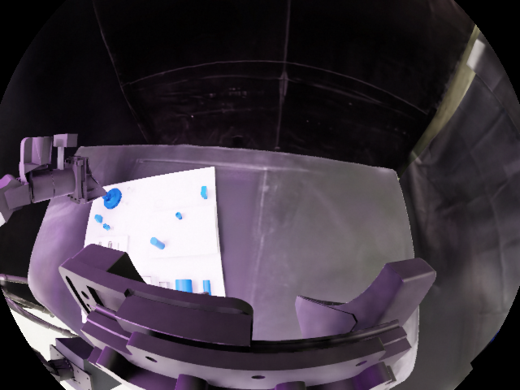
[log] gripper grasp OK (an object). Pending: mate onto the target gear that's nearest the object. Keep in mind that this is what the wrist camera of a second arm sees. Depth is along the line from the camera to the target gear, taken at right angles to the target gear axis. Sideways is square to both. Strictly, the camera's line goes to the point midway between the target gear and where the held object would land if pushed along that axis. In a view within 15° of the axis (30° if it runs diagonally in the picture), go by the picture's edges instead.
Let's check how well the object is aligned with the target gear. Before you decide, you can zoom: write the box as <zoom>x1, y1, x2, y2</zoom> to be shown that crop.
<zoom>70, 140, 170, 240</zoom>
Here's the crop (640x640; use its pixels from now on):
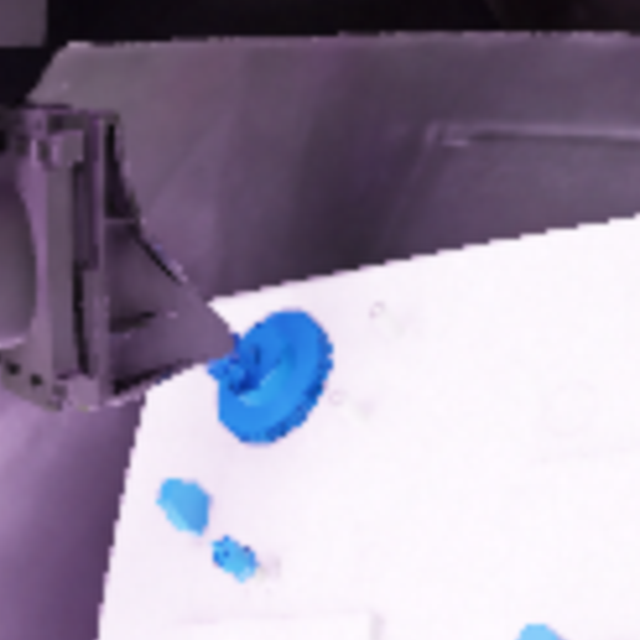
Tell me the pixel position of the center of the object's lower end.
(235, 366)
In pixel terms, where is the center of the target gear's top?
(252, 357)
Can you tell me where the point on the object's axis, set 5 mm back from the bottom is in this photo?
(229, 359)
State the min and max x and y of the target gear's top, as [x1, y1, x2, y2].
[224, 322, 281, 393]
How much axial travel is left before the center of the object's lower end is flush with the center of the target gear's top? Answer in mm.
Unclear from this far: roughly 0 to 25 mm. A closer look would help.
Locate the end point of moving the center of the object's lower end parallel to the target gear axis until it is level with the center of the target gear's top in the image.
(244, 374)
